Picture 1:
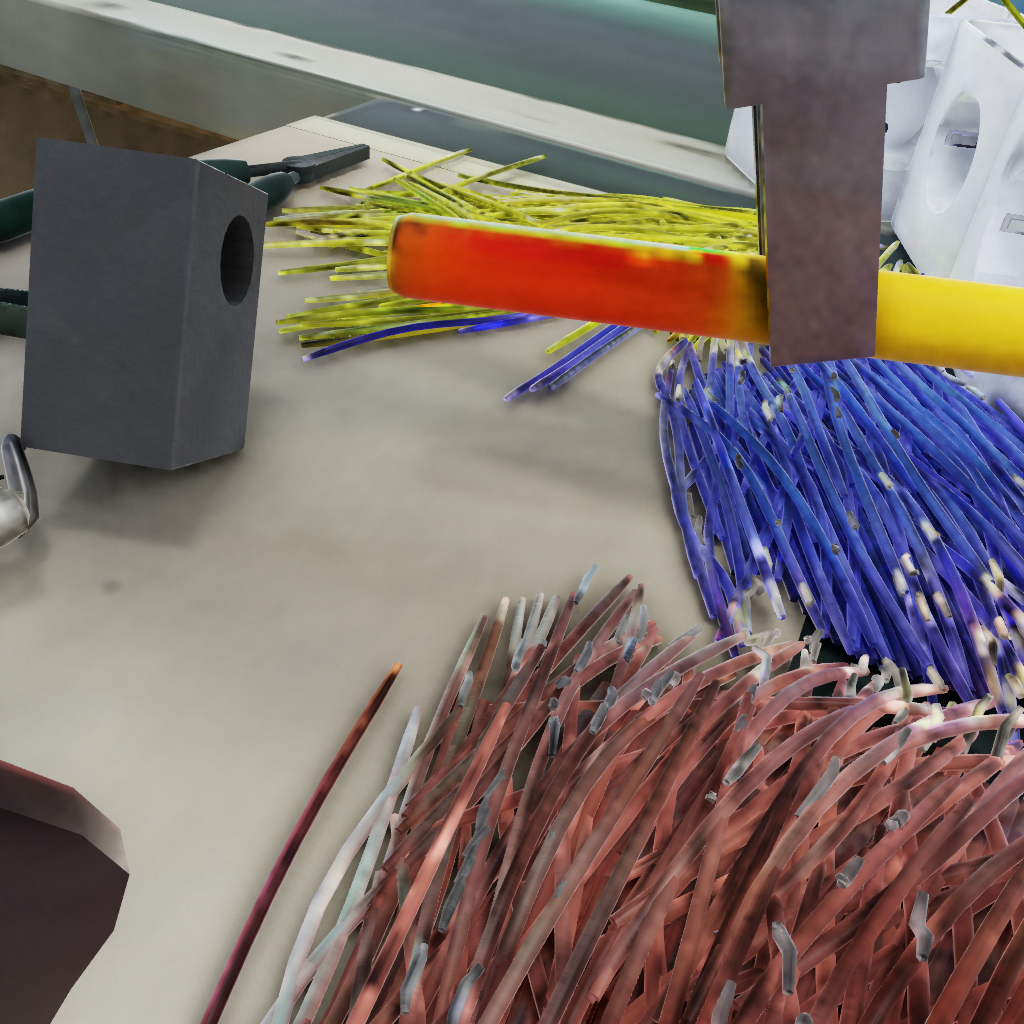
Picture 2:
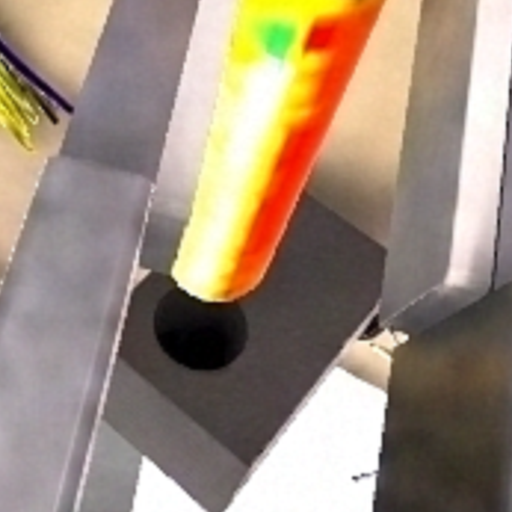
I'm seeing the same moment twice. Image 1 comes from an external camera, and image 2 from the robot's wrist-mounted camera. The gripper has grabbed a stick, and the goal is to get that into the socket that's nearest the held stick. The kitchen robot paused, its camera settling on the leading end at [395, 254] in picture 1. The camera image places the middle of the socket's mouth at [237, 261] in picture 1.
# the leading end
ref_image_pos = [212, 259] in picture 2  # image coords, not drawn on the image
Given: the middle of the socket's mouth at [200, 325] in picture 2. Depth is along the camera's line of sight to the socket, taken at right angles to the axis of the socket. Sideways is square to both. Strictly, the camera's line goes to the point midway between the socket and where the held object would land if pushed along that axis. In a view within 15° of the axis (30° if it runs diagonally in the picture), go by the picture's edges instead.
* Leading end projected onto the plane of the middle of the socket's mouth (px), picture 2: [182, 347]
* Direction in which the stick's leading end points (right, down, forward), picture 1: [-0.99, -0.14, 0.07]
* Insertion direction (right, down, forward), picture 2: [-0.10, 0.63, 0.77]
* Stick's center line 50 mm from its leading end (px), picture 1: [637, 284]
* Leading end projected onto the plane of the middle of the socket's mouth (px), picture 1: [240, 231]
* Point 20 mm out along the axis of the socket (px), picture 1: [331, 274]
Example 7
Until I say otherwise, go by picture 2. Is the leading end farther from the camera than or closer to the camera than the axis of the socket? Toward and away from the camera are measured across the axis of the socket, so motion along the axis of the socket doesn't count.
Closer
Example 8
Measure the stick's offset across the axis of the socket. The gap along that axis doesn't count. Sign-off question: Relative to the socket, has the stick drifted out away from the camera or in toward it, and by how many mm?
In toward the camera, 5.7 mm
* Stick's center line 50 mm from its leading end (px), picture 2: [281, 61]
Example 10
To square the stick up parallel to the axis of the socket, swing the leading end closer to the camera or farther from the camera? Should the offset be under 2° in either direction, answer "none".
none
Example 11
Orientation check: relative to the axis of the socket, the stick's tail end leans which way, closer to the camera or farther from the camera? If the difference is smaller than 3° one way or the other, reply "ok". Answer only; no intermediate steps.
ok
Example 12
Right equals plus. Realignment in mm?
1.9 mm
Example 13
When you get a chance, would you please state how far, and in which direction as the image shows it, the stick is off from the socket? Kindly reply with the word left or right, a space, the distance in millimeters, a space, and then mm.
left 1.9 mm
